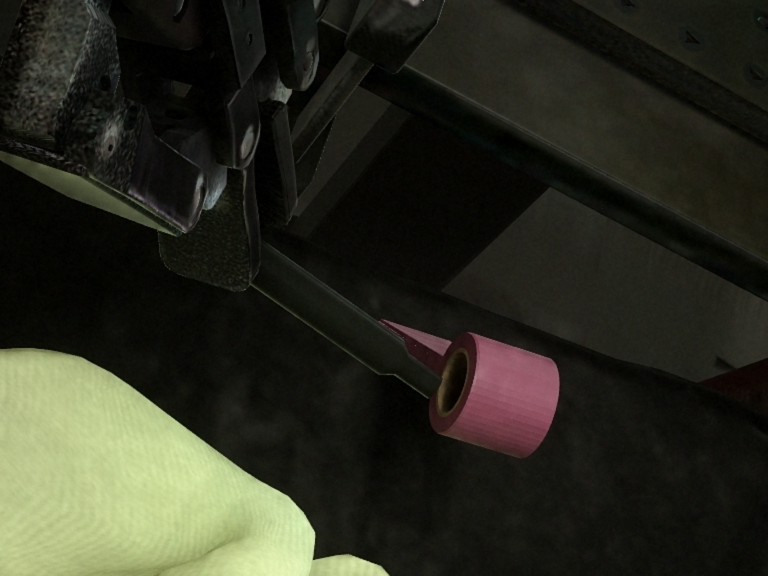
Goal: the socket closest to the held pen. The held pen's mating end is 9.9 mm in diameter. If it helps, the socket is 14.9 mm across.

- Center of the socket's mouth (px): (452, 382)
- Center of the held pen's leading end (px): (435, 387)
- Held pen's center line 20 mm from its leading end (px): (367, 340)
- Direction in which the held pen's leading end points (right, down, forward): [0.80, 0.57, 0.19]
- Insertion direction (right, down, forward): [0.90, 0.30, 0.31]
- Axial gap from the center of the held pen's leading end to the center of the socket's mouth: 3 mm
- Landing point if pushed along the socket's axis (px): (444, 390)
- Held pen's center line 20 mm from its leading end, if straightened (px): (358, 364)
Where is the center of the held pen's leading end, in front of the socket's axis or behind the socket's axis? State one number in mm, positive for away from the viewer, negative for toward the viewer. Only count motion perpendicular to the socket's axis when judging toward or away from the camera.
3
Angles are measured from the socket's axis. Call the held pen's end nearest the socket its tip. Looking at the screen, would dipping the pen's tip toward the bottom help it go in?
No
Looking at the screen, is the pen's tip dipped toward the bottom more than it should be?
Yes
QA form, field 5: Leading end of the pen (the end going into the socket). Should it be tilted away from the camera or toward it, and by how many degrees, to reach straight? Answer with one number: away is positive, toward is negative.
6°
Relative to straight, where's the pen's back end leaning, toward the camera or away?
It's leaning away from the camera.
